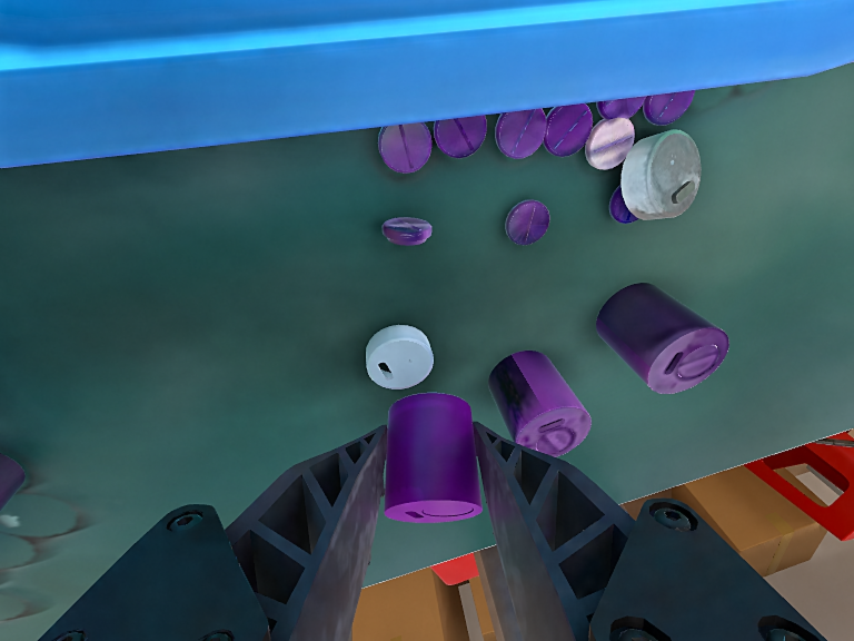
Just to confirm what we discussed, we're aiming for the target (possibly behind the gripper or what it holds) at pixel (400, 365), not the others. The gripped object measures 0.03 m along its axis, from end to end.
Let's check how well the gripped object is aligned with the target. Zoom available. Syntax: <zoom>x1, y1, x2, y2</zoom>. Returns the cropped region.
<zoom>270, 290, 510, 530</zoom>
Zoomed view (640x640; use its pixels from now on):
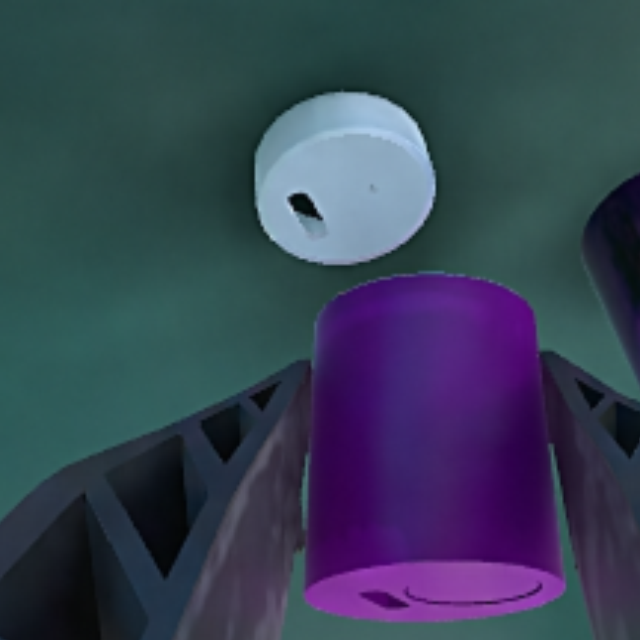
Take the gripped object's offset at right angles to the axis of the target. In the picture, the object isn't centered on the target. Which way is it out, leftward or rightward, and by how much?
Rightward, 6.0 mm
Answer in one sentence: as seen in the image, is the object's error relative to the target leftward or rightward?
Its error is rightward.
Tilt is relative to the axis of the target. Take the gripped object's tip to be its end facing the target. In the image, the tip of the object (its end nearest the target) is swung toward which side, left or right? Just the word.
right
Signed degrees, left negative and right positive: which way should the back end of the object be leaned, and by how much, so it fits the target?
+11°
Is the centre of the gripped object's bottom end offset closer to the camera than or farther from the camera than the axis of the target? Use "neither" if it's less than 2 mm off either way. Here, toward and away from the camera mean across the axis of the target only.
farther
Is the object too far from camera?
Yes
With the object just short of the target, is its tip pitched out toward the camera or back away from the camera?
Out toward the camera
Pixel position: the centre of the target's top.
[348, 200]
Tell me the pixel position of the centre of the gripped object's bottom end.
[425, 325]
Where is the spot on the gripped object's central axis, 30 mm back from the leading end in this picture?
[434, 594]
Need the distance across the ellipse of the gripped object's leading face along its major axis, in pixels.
220 px
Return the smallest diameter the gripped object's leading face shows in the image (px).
98 px
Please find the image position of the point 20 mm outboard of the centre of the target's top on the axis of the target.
[370, 317]
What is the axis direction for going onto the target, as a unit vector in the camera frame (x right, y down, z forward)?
[-0.18, -0.54, 0.82]
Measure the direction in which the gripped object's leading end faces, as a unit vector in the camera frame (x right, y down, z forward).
[-0.03, -0.77, 0.64]
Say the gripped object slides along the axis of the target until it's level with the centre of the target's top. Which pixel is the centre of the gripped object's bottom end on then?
[407, 255]
